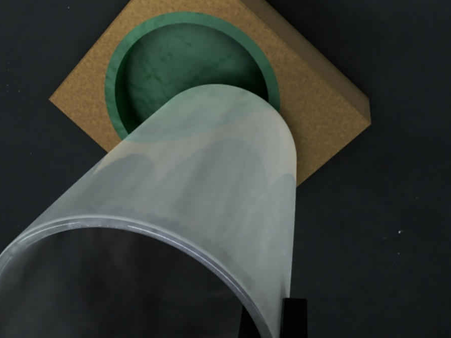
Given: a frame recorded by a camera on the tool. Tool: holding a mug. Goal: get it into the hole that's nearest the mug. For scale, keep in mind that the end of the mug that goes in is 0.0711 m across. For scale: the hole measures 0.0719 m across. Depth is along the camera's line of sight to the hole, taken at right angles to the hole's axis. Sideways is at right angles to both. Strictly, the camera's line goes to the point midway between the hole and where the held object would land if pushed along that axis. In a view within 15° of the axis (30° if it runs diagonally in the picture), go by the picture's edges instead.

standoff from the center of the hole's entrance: 3 mm
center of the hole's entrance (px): (189, 100)
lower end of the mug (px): (221, 154)
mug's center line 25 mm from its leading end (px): (209, 179)
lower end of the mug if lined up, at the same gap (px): (188, 102)
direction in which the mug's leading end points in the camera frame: [0.22, -0.33, 0.92]
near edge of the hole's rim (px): (225, 33)
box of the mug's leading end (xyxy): [149, 83, 296, 220]
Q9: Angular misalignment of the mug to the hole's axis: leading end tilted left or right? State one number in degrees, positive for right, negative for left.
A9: 1
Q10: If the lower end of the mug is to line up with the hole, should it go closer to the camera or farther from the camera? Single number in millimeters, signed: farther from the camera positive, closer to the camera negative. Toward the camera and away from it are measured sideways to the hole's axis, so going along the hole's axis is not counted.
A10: -15
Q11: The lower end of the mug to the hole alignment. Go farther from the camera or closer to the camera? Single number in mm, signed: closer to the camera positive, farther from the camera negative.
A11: 15
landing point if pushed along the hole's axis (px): (222, 152)
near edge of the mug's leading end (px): (257, 93)
